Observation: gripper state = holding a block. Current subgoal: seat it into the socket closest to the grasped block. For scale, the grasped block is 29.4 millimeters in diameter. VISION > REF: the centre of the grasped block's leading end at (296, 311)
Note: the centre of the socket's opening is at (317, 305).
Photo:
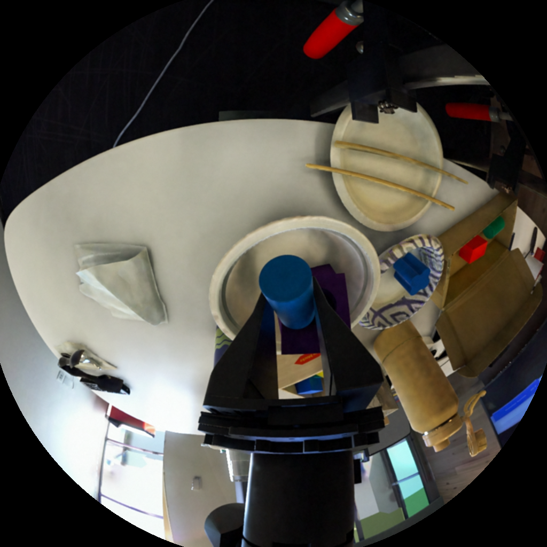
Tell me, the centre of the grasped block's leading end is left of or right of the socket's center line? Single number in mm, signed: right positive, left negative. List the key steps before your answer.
Leading end at (296, 311), socket at (317, 305)
Gap along the axis ≈ 3.4 mm
Pushed straight in, it lands at (297, 312)
Its miss has a component of 20.8 px left
Scale that way ≈ 1.22 px/mm
Offset = 20.8 / 1.22 = 17.0 mm
=> -17.0

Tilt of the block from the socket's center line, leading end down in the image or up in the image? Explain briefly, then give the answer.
Leading end at (296, 311)
50 mm back along its center line: (287, 284)
If it were straight, that would be at (290, 293)
The difference has a component of 9.6 px up in the image
At about 1.65 px/mm, that's 9.6 / 1.65 = 5.8 mm
Its rear end leans asin(5.8 / 50) = 7° that way, so its leading end points down in the image
=> Down

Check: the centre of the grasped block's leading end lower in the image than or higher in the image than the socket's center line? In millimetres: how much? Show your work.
Leading end at (296, 311), socket at (317, 305)
Gap along the axis ≈ 3.4 mm
Pushed straight in, it lands at (297, 312)
Its miss has a component of 5.5 px down in the image
Scale that way ≈ 1.18 px/mm
Offset = 5.5 / 1.18 = 4.7 mm
=> 4.7 mm lower
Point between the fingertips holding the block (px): (292, 285)
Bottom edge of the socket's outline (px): (318, 325)
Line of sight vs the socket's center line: 14°
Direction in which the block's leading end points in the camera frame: [0.21, 0.49, 0.84]
